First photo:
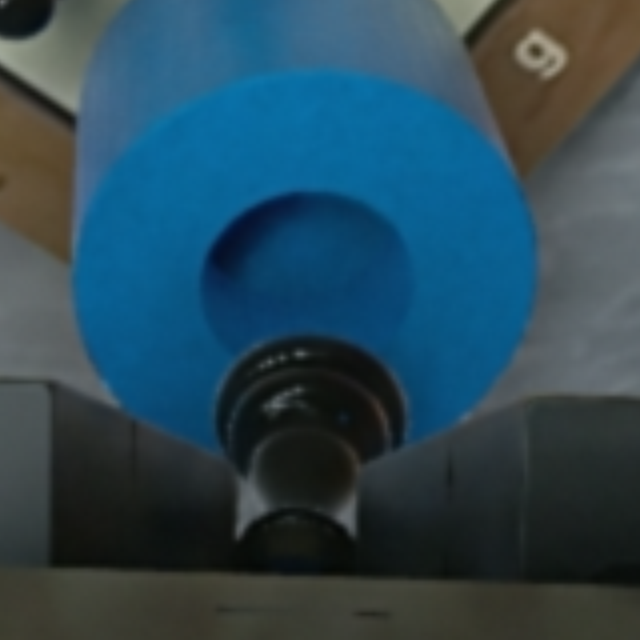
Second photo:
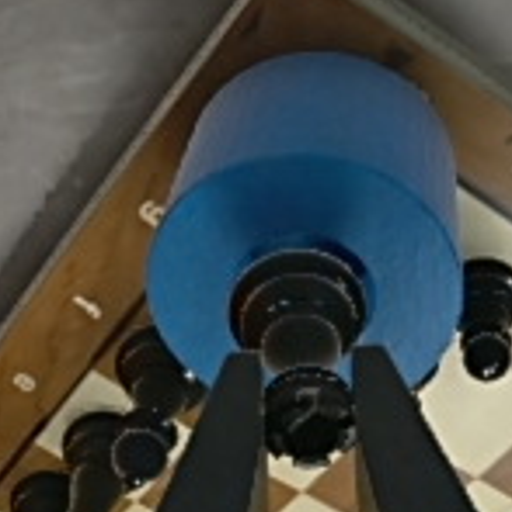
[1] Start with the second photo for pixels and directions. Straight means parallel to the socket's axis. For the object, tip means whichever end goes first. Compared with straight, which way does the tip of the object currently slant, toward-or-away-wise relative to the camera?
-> Away from the camera
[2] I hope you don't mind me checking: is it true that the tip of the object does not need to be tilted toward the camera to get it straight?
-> No
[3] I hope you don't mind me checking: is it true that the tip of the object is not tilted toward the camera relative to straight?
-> Yes
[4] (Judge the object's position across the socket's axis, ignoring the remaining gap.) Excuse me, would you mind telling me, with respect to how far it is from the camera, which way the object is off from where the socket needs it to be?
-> Too near the camera
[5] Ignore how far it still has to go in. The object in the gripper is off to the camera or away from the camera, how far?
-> To the camera, 6.5 mm.
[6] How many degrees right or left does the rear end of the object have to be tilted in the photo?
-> 8° left.
